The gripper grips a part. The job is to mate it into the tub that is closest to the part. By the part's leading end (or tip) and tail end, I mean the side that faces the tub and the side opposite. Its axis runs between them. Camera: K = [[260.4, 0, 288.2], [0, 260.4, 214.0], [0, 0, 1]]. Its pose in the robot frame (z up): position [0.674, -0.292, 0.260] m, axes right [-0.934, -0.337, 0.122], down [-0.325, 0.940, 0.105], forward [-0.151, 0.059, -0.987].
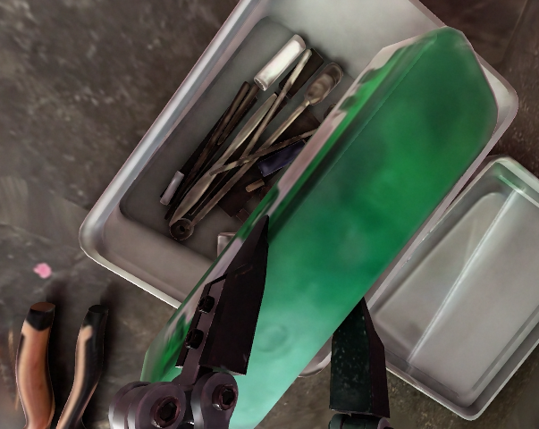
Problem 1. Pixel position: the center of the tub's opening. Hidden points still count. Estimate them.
[310, 167]

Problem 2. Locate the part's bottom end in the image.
[295, 233]

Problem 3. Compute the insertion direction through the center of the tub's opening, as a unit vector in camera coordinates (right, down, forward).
[-0.12, -0.11, 0.99]

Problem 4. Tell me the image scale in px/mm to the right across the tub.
1.5

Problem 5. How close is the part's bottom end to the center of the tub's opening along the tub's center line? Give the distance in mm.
Can't tell exactly from nearly end-on: probably 25 to 43 mm. A look from the side would settle it.

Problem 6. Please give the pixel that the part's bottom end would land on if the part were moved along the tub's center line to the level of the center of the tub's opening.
[289, 225]

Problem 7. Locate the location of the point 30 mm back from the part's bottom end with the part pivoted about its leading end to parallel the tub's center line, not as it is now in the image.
[306, 245]

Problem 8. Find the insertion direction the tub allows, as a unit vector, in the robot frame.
[0.00, 0.00, -1.00]

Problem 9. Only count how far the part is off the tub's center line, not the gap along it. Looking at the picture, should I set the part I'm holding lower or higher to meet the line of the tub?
higher

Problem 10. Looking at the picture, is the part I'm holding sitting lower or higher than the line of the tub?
lower

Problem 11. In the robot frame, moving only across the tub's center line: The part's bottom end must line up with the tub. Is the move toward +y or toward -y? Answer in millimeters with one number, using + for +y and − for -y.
-40

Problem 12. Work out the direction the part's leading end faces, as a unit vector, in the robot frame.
[0.27, -0.16, -0.95]

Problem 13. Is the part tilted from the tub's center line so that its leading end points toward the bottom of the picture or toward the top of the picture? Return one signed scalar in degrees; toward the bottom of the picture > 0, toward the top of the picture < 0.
-14

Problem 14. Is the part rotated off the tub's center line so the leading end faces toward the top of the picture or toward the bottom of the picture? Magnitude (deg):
up, 14 deg

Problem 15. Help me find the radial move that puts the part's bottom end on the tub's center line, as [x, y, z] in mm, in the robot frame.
[-0.3, -40.3, 0.0]

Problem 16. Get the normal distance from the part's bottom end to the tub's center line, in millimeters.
40 mm
